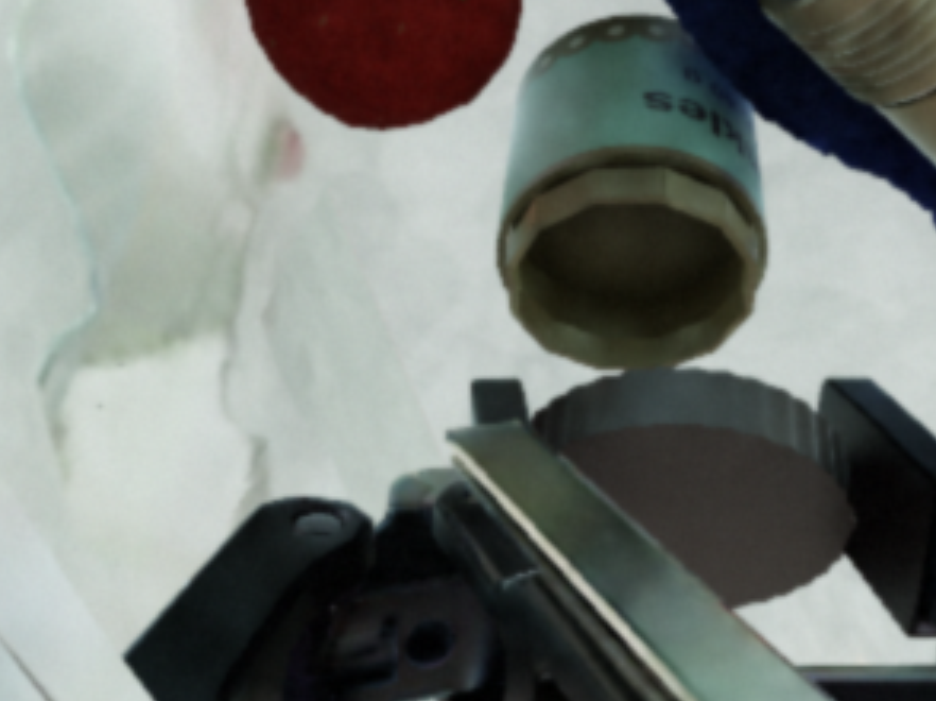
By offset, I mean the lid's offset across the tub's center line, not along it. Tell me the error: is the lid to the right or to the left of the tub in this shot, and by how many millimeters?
To the right, 7.0 millimeters
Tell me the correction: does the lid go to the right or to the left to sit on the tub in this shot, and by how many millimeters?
To the left, 7.0 millimeters
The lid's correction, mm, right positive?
-7.0 mm
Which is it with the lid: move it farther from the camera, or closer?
Move it closer to the camera, 3.5 mm.
